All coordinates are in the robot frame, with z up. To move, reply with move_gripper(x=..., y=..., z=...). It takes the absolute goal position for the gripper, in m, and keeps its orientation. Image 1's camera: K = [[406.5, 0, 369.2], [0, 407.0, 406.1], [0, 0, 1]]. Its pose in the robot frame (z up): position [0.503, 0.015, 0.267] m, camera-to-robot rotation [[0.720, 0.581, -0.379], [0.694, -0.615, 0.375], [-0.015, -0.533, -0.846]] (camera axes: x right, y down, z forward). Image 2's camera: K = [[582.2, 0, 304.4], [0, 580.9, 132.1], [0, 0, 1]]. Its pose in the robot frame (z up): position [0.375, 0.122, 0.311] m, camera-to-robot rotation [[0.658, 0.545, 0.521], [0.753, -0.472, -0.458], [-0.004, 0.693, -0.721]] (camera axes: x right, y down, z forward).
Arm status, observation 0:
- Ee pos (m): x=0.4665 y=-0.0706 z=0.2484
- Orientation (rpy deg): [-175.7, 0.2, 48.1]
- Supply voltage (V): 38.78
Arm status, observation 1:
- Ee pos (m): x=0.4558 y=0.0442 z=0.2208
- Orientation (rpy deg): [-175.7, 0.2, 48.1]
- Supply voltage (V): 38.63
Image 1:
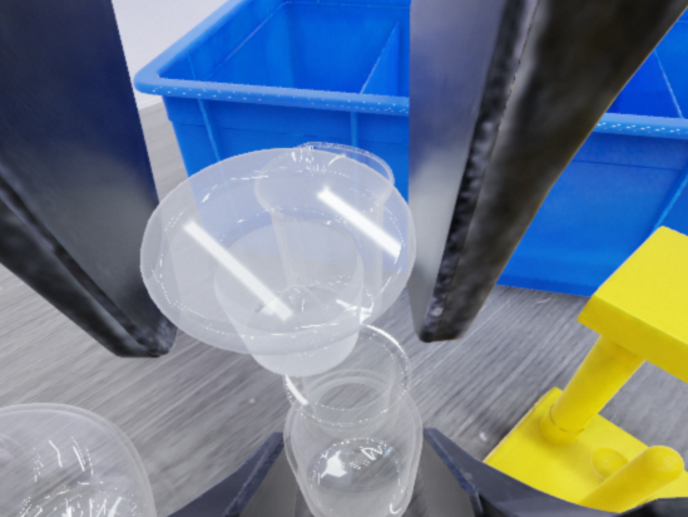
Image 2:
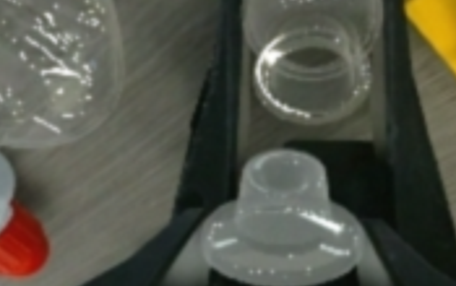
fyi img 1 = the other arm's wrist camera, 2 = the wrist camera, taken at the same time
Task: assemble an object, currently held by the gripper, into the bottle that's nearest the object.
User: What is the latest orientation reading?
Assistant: [-175.7, 0.2, 48.1]
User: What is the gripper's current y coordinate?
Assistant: 0.0442 m
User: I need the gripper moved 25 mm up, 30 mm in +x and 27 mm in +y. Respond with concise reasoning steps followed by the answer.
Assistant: Now at x=0.4558 y=0.0442 z=0.2208
Move by x=0.0300 y=0.0270 z=0.0250
x: 0.4558 + 0.0300 = 0.4858
y: 0.0442 + 0.0270 = 0.0712
z: 0.2208 + 0.0250 = 0.2458
Answer: move_gripper(x=0.4858, y=0.0712, z=0.2458)
